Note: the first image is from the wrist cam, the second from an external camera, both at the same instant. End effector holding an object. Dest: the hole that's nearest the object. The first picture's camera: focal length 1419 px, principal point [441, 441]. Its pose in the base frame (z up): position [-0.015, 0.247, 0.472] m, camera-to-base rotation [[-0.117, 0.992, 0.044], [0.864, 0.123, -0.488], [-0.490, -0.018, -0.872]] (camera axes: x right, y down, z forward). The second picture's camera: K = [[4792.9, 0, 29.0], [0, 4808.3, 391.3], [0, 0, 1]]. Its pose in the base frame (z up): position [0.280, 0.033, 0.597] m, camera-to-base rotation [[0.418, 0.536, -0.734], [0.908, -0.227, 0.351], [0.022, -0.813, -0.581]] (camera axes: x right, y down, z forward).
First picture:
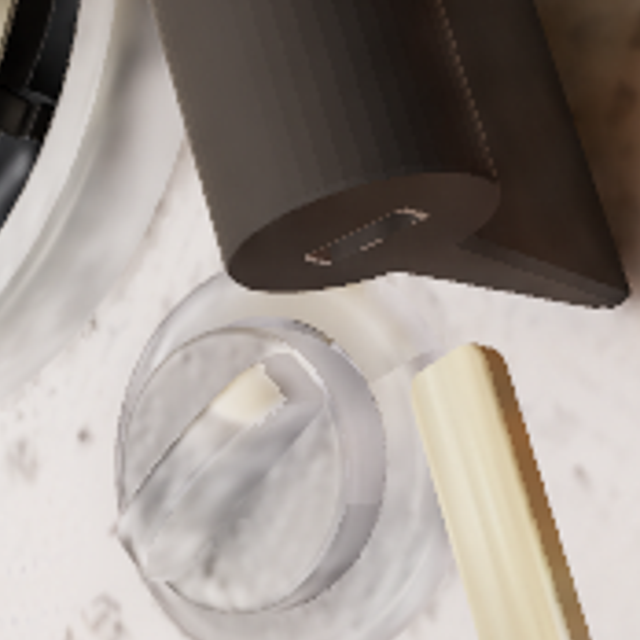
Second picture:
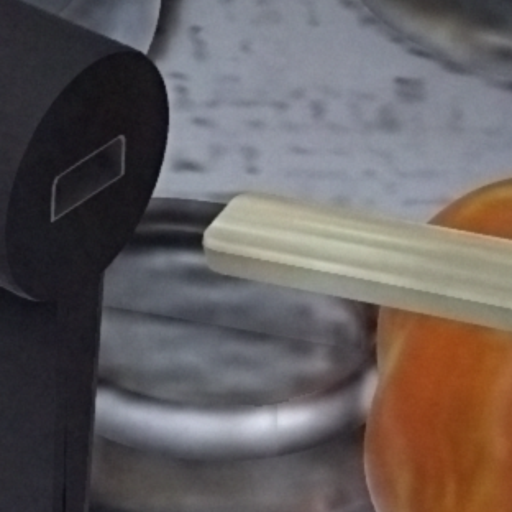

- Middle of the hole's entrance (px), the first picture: [365, 237]
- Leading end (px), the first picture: [450, 363]
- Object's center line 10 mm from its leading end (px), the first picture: [484, 477]
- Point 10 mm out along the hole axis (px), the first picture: [400, 353]
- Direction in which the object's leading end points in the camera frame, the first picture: [-0.25, -0.89, 0.38]
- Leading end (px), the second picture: [222, 227]
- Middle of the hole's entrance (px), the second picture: [88, 177]
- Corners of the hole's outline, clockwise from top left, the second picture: [55, 179], [122, 135], [121, 174], [53, 219]
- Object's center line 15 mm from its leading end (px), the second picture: [375, 257]
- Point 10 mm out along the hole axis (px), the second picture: [182, 219]
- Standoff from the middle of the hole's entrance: 11.9 mm
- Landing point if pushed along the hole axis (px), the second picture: [110, 177]
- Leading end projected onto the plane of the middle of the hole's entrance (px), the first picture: [408, 224]

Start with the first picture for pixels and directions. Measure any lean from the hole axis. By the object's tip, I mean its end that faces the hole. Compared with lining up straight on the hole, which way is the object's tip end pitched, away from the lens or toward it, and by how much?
Away from the lens, 12°

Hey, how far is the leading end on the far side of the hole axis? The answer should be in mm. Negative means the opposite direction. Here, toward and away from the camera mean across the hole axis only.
0.0

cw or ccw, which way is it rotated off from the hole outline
ccw

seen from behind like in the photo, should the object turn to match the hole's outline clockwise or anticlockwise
clockwise

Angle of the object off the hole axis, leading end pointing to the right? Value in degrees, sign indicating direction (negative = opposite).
+1

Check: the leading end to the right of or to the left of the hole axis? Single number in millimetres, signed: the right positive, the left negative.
+3.6

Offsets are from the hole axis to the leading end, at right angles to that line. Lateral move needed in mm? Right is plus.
-3.6 mm
